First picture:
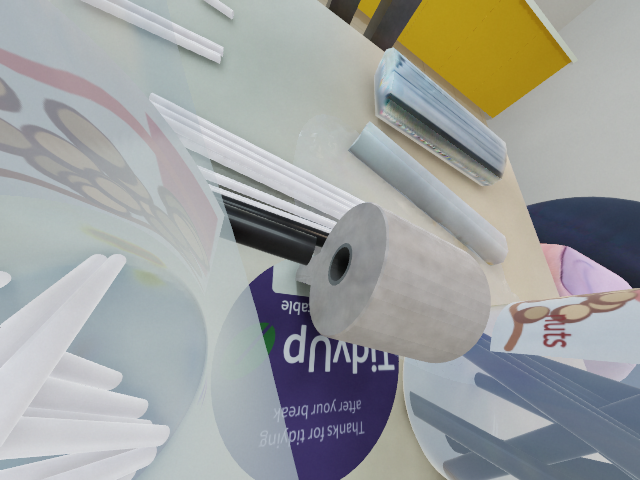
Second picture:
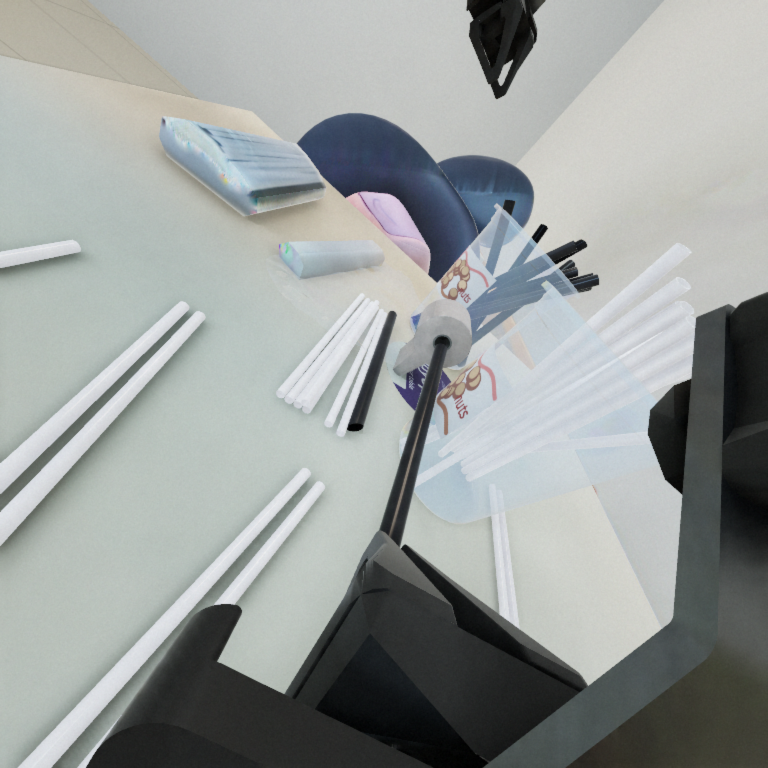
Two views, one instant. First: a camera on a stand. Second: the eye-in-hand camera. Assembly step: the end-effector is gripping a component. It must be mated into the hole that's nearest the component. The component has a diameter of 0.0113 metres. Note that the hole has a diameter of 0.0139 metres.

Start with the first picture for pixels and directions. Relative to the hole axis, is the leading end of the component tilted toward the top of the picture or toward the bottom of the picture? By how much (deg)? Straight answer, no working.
2 deg up
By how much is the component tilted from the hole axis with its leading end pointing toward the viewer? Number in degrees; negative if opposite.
6
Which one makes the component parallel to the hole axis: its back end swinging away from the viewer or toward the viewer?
Toward
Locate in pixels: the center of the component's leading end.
(310, 251)
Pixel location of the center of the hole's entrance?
(339, 263)
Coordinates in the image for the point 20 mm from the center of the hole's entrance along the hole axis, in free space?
(292, 245)
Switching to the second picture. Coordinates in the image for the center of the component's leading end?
(440, 349)
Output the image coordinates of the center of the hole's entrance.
(442, 343)
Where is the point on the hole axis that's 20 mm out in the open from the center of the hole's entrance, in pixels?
(441, 353)
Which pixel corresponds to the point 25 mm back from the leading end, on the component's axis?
(436, 364)
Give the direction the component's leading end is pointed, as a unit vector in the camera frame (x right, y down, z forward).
[0.28, -0.59, 0.76]
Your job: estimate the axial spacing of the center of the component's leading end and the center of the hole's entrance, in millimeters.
12.6
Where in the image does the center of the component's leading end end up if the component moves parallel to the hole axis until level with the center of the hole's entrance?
(441, 343)
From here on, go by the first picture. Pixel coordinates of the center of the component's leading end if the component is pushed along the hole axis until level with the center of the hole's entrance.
(339, 262)
